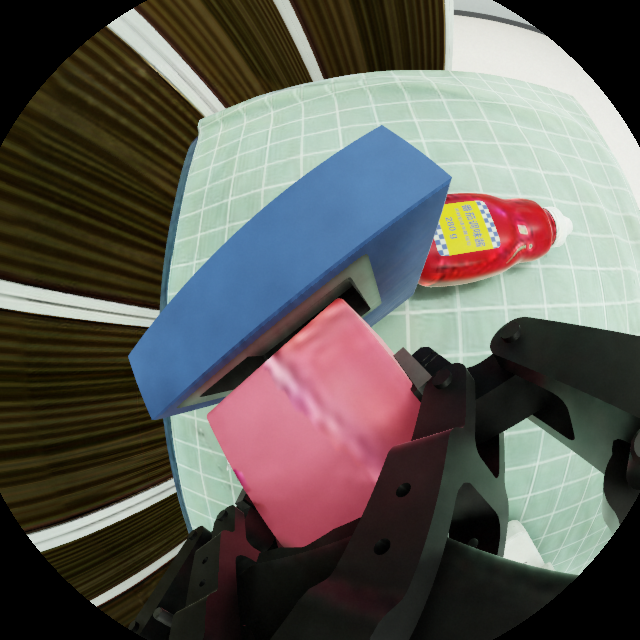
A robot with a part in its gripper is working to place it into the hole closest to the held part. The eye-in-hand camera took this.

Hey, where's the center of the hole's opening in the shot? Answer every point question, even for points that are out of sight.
(300, 346)

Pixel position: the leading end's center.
(304, 370)

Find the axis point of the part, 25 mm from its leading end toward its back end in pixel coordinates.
(335, 414)

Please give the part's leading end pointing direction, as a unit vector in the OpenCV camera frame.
[-0.55, -0.72, 0.42]

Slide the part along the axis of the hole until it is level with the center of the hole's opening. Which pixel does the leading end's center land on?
(293, 352)

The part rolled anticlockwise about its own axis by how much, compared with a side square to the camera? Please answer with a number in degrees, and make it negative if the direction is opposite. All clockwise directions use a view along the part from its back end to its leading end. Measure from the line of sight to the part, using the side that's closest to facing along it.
20

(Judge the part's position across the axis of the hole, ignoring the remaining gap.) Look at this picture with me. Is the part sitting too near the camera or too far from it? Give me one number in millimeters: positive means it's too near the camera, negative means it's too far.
-3.7 mm

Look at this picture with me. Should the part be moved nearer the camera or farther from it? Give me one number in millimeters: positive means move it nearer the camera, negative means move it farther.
+3.7 mm

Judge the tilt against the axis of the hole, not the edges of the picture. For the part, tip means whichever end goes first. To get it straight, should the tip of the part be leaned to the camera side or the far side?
Lean it 11° to the camera side.

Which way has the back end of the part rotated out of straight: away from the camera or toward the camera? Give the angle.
Toward the camera, 11°

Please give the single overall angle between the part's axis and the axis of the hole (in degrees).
11 degrees
